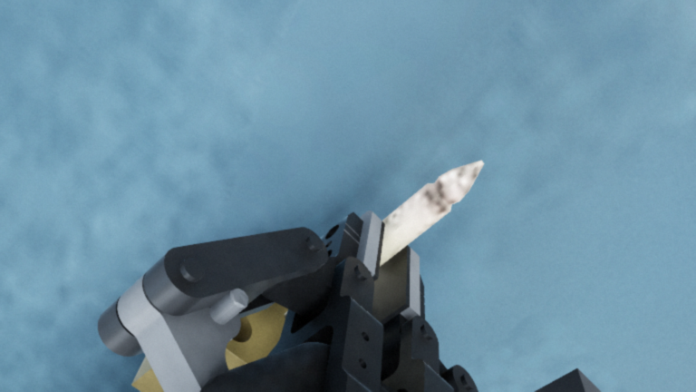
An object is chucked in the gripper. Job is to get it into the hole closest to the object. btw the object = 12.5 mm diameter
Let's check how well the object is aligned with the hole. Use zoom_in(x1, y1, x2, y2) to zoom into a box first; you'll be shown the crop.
zoom_in(200, 272, 320, 392)
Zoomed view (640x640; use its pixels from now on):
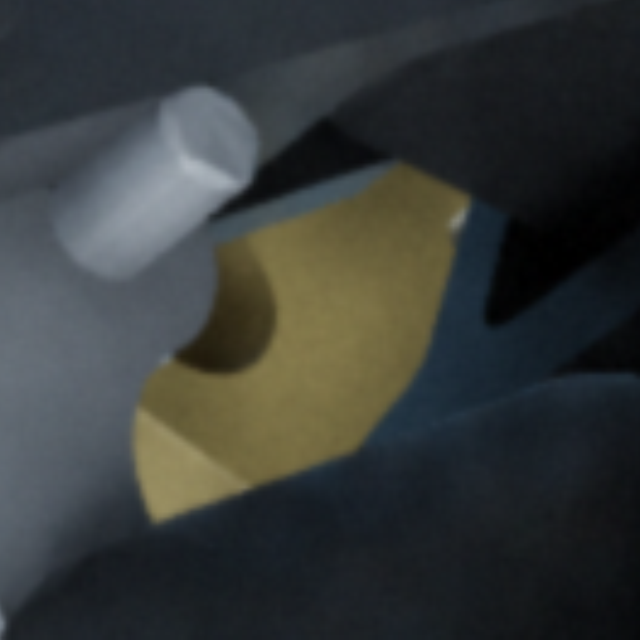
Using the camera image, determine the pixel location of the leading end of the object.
(472, 244)
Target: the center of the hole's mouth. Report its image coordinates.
(204, 294)
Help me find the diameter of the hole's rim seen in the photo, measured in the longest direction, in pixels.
172
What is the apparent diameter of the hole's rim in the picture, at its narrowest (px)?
131
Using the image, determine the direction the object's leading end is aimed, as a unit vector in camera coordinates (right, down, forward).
[-0.71, 0.61, 0.34]
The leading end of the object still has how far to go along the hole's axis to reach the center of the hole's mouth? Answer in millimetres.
26 mm
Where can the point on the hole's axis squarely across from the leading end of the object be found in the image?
(399, 144)
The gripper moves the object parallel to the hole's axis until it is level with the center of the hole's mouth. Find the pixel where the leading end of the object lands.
(272, 389)
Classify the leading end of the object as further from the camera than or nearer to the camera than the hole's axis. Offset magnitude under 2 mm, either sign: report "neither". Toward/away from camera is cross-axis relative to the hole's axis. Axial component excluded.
neither
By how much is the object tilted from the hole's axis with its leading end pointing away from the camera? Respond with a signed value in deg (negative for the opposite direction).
-11
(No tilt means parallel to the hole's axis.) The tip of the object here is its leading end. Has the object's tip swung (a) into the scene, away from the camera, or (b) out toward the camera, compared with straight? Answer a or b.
b
